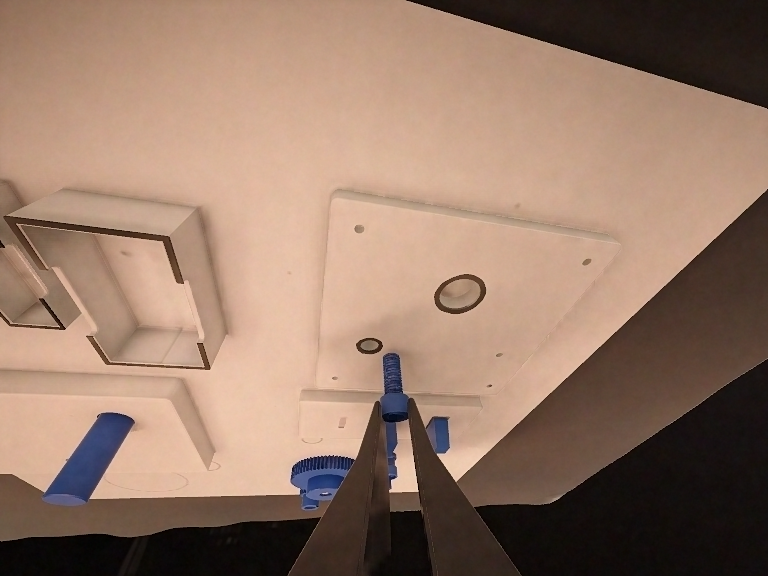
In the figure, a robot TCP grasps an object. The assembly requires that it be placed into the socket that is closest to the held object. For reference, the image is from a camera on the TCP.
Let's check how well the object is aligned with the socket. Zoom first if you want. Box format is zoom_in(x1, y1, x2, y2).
zoom_in(320, 330, 440, 450)
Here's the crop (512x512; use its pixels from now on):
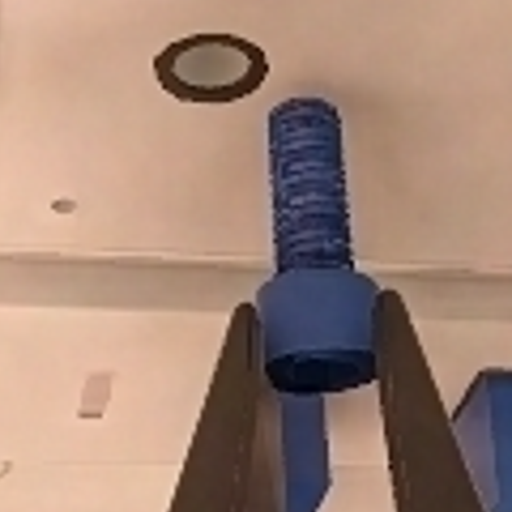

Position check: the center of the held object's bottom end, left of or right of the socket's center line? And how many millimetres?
right, 10.0 mm

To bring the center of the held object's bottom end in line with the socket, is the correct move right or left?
left

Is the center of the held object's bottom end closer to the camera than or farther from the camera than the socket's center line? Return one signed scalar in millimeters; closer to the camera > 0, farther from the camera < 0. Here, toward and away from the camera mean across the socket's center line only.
-5.9

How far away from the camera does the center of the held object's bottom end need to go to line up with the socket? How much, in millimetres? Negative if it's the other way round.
-5.9

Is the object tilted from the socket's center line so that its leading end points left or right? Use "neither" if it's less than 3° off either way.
neither

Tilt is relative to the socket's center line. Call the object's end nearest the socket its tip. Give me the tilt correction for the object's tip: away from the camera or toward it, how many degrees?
Away from the camera, 6.3°
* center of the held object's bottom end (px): (303, 115)
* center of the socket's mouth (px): (211, 69)
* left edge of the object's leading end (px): (267, 118)
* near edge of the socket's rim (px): (208, 44)
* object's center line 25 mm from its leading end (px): (321, 339)
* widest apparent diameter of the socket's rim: 78 px
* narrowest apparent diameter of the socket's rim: 49 px
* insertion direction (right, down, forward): [-0.07, -0.64, 0.76]
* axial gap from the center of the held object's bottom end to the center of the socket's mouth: 3.0 mm
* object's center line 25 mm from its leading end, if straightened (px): (326, 326)
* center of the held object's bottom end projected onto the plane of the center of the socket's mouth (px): (301, 94)
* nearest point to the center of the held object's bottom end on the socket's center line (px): (212, 90)
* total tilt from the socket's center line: 6.4°
